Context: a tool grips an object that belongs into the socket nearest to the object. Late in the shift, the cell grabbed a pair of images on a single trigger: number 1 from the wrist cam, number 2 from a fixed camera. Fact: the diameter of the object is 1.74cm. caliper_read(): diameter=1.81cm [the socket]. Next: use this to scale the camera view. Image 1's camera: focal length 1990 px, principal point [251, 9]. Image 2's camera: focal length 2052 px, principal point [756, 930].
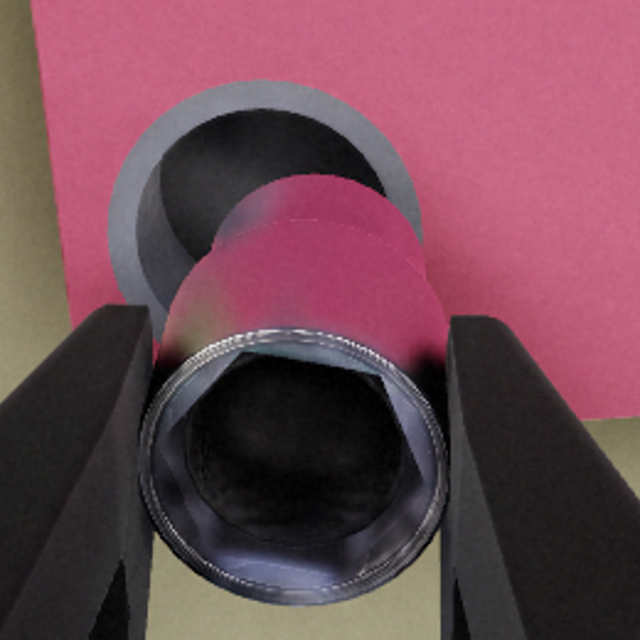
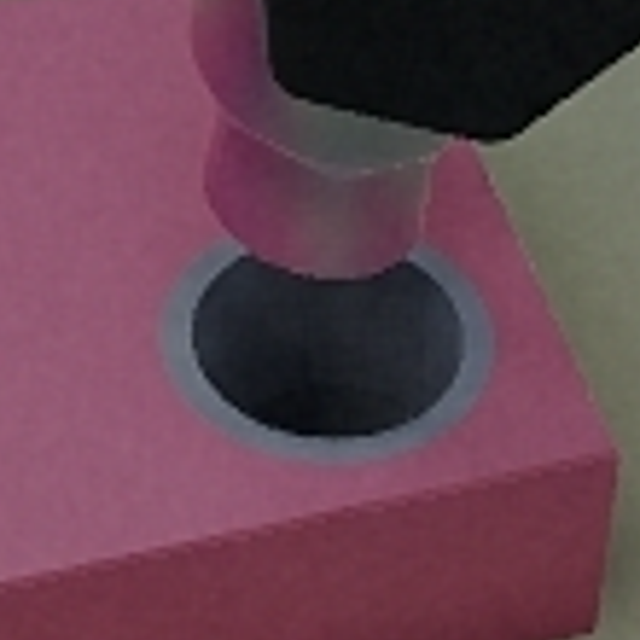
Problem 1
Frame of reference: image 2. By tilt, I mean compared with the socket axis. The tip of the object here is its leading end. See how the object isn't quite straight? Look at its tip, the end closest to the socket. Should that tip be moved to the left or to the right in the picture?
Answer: Right
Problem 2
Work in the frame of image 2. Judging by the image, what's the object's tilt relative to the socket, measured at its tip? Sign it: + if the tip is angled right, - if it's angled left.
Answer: -8.9°
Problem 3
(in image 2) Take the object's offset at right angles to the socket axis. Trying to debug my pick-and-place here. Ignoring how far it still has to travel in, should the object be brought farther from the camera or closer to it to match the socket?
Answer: Closer
